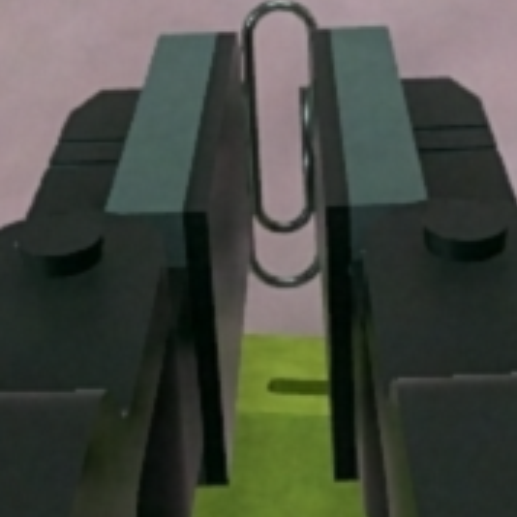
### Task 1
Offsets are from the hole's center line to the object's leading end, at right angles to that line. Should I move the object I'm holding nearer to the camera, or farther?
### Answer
I should move it farther.
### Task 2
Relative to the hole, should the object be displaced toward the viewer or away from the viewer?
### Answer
Away from the viewer
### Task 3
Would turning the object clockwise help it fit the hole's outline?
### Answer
Yes.
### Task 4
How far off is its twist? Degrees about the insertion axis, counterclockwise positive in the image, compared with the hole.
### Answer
+9
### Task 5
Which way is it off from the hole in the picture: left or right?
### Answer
Left
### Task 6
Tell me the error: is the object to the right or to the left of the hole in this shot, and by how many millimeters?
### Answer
To the left, 2 millimeters
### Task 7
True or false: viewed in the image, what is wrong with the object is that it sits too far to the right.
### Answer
False
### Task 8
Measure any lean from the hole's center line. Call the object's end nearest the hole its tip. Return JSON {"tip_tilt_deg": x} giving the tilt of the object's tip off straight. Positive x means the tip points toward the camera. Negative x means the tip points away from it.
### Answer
{"tip_tilt_deg": 3}
